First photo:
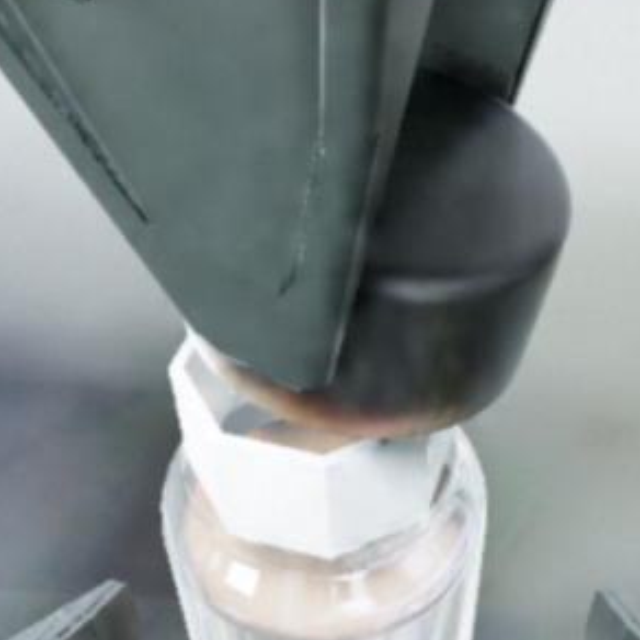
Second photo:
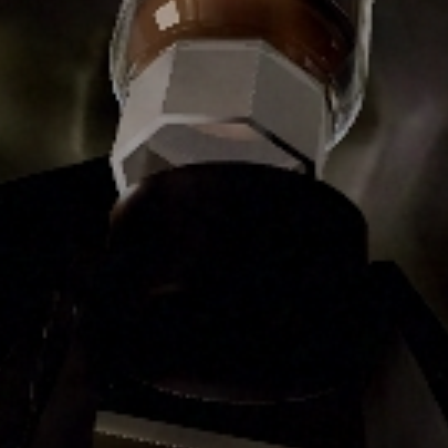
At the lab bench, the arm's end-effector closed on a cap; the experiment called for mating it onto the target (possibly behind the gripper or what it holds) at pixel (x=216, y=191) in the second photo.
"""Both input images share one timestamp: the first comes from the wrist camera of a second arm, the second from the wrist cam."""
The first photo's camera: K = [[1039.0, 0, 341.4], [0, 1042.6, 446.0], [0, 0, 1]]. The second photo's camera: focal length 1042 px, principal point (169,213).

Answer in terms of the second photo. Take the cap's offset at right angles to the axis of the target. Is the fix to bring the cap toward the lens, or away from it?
Toward the lens, 2.6 mm.

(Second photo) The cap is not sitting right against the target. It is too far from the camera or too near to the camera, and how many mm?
Too far from the camera, by 2.6 mm.

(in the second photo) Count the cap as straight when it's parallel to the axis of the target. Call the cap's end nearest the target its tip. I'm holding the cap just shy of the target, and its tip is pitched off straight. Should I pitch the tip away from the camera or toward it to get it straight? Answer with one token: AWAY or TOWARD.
AWAY

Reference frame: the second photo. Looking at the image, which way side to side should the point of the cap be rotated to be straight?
Right

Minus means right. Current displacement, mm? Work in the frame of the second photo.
-4.1 mm

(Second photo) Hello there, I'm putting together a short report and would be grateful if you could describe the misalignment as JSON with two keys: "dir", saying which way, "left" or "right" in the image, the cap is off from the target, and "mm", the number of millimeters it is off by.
{"dir": "right", "mm": 4.1}
